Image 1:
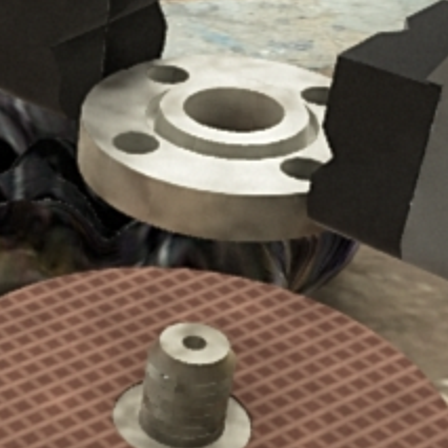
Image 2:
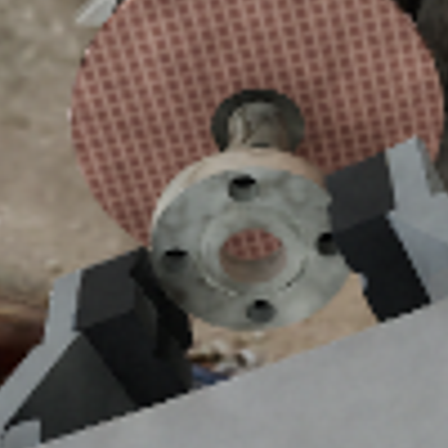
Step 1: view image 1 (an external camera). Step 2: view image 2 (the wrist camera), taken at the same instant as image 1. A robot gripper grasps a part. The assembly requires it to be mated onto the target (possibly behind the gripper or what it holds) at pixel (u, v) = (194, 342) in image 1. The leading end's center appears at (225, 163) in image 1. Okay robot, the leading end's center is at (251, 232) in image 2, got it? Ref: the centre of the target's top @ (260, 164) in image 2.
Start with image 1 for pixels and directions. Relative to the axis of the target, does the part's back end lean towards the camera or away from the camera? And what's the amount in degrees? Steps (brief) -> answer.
If it were straight, the part would be seen about 62° from end-on
It's seen about 62° from end-on
Its back end leans 62 - 62 = 0°
Final answer: 0°
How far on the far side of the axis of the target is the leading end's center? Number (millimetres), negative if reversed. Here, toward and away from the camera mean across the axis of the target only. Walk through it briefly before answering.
Image 1: leading end at (225, 163), target at (194, 342)
Image 2: leading end at (251, 232), target at (260, 164)
Let g be the gap along the axis, d the offset away from image 1's camera, and s the offset to the right in image 1
s ≈ 0.1 mm
In image 1 it looks 18.4 mm out along the axis: 0.81 g + 0.58 d = 18.4
In image 2 it looks 10.0 mm out along the axis: 0.55 g - 0.51 d - 0.66 s = 10.0
Solving: g = 20.8 mm, d = 2.7 mm
Final answer: 2.7
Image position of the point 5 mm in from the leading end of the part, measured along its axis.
(232, 118)
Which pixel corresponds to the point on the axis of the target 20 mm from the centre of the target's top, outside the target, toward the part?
(221, 182)
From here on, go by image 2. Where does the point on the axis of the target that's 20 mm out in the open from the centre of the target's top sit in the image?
(265, 237)
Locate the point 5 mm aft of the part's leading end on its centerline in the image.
(252, 253)
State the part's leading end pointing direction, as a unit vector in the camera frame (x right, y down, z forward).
[-0.08, -0.53, 0.85]
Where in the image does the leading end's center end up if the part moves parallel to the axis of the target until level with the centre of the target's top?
(247, 156)
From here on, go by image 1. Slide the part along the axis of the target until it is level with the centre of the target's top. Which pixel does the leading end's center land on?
(197, 329)
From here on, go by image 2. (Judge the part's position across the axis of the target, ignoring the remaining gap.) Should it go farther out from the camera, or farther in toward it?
Farther out from the camera, 1.6 mm.
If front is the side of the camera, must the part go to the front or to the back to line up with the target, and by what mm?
To the back, 1.6 mm.
